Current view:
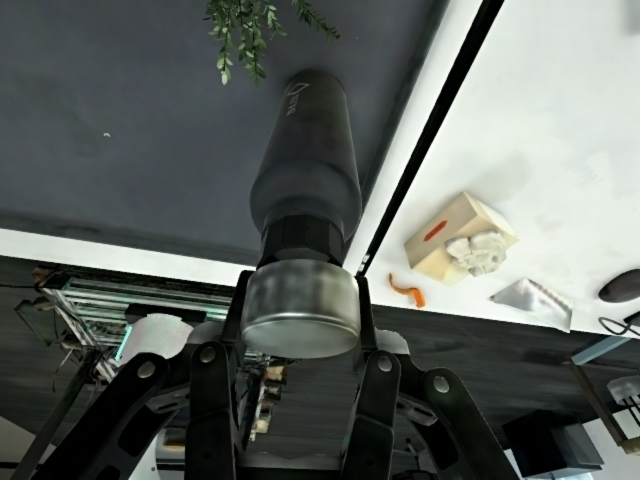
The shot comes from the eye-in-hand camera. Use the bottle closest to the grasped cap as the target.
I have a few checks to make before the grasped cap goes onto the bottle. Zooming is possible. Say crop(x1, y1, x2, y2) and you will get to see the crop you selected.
crop(220, 190, 430, 400)
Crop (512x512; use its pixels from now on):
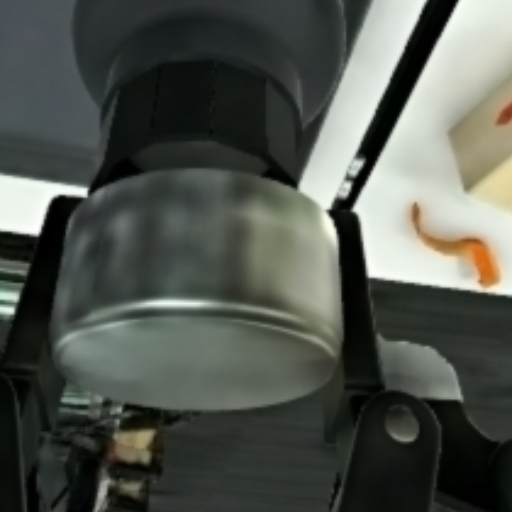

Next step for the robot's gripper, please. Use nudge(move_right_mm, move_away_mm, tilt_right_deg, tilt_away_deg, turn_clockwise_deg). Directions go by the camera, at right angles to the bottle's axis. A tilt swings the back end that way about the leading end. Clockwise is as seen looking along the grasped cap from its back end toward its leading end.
nudge(-2.1, 5.3, -1, -9, 0)
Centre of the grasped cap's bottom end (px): (203, 242)
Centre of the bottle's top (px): (194, 209)
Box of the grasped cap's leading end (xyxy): [68, 167, 336, 298]
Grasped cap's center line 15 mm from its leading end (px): (199, 318)

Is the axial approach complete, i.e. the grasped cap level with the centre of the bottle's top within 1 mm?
No
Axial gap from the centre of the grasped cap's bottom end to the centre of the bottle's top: 12 mm
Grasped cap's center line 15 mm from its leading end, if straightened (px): (198, 312)
